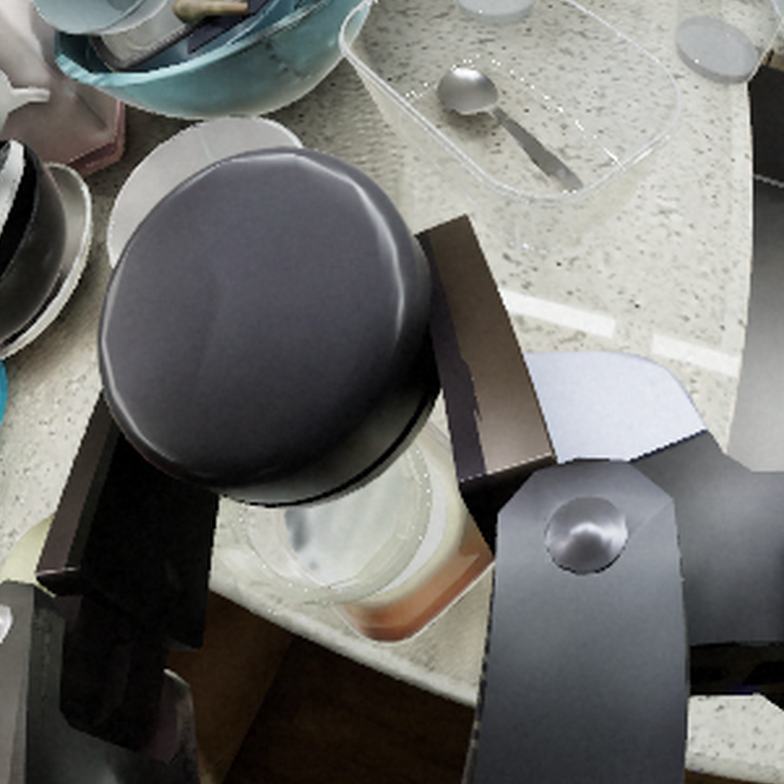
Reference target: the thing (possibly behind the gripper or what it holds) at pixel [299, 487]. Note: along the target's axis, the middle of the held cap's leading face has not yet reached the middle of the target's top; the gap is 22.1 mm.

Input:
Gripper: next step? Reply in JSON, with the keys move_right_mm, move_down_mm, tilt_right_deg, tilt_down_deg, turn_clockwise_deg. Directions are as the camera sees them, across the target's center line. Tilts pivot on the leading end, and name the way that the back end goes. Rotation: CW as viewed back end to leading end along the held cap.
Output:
{"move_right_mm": -5.8, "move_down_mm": 14.9, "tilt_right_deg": 6, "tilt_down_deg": 0, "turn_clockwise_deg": 0}

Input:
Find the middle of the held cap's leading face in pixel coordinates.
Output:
(289,343)

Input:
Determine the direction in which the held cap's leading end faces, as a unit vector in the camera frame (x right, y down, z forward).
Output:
[0.42, 0.35, 0.83]

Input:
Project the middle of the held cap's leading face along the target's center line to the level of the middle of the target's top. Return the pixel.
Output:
(334,392)

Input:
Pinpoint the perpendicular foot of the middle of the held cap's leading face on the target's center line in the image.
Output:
(243,465)
